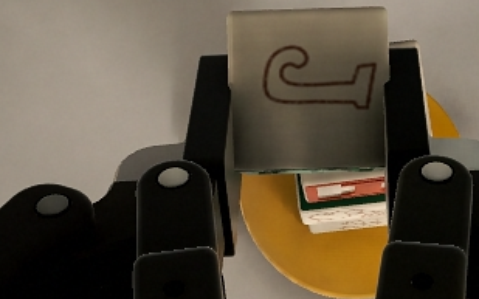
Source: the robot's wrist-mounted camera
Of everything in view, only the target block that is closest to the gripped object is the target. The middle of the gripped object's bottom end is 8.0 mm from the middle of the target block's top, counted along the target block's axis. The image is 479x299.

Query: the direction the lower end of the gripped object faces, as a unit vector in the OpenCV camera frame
[0.01, 0.07, 1.00]
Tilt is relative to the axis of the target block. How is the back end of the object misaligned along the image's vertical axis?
Tilted down
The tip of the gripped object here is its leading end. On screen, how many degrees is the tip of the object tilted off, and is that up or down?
7°, up
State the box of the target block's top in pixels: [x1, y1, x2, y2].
[285, 37, 438, 187]
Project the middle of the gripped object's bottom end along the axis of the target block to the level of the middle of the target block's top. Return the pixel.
x=314, y=110
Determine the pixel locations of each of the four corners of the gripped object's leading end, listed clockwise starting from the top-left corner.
x=241, y=34, x=381, y=30, x=386, y=171, x=244, y=175
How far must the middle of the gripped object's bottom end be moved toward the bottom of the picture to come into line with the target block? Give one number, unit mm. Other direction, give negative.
0
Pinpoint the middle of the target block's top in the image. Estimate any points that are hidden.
x=360, y=111
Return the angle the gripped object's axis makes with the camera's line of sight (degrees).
5 degrees
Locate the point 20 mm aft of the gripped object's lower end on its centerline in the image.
x=310, y=93
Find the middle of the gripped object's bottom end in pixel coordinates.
x=313, y=102
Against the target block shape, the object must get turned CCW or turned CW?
CCW
